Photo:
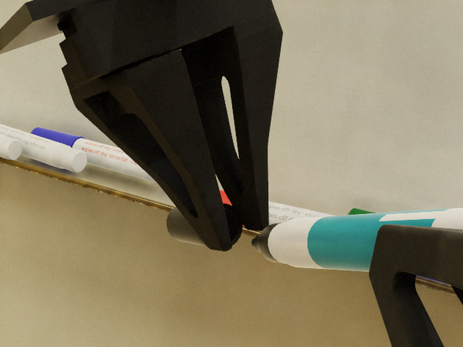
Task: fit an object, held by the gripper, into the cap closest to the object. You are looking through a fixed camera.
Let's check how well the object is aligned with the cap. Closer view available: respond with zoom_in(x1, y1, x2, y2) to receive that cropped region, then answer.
zoom_in(180, 190, 320, 330)
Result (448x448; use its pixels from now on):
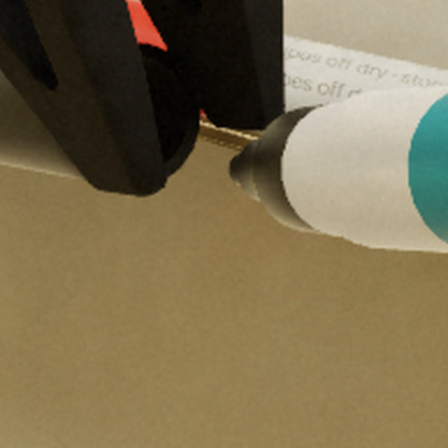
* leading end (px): (236,169)
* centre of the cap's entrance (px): (136,115)
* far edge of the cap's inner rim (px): (188,120)
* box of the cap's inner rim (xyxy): [82, 56, 188, 174]
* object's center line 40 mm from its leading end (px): (400,169)
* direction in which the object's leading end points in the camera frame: [-0.38, 0.08, 0.92]
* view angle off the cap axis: 26.0°
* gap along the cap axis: 0.0220 m
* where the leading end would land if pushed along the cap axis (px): (151,159)
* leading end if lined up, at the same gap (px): (221,122)
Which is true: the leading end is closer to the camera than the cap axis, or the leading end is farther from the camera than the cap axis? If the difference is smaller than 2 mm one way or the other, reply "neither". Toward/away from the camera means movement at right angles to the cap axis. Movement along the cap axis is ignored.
farther
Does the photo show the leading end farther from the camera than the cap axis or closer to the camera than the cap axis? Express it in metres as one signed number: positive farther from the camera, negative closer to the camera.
0.0026
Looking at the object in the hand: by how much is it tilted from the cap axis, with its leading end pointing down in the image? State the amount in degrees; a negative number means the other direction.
2.8
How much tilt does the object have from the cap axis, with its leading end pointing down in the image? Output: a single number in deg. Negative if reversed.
2.8
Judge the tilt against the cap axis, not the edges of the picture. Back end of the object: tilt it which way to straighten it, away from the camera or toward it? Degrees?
Away from the camera, 4.7°
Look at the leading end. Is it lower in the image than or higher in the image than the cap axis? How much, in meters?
lower, 0.0051 m
